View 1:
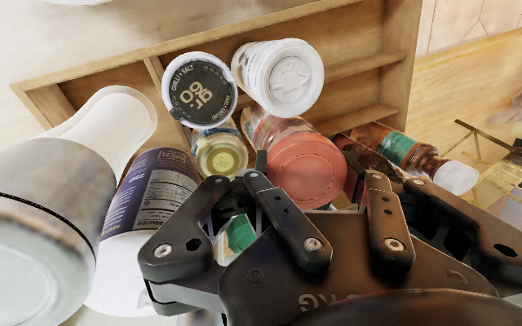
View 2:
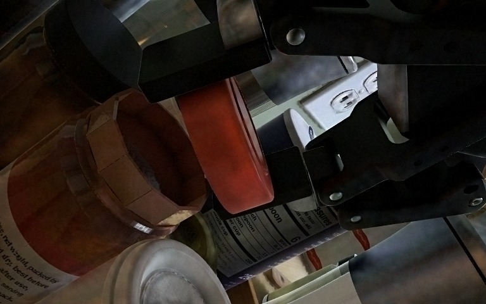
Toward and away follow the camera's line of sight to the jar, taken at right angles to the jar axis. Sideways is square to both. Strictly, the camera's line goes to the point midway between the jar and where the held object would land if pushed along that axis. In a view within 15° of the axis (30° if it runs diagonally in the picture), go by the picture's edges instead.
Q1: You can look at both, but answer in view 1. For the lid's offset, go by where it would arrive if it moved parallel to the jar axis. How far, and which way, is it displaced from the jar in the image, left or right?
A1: 3 mm left
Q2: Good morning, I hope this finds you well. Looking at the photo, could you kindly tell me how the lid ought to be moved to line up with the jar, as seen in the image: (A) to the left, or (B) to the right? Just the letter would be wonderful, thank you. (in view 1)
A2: B
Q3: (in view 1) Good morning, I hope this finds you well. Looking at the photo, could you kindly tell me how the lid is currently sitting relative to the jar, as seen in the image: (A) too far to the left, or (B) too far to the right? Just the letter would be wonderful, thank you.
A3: A
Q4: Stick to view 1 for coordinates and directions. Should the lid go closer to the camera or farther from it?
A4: Farther
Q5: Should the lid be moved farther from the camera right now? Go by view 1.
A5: Yes
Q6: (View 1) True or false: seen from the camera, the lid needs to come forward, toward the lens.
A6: False
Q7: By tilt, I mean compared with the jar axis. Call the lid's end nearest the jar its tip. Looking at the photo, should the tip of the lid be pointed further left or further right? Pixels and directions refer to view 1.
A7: It should be pointed further left.
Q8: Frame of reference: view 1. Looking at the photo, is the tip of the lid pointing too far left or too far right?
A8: It's pointing too far right.
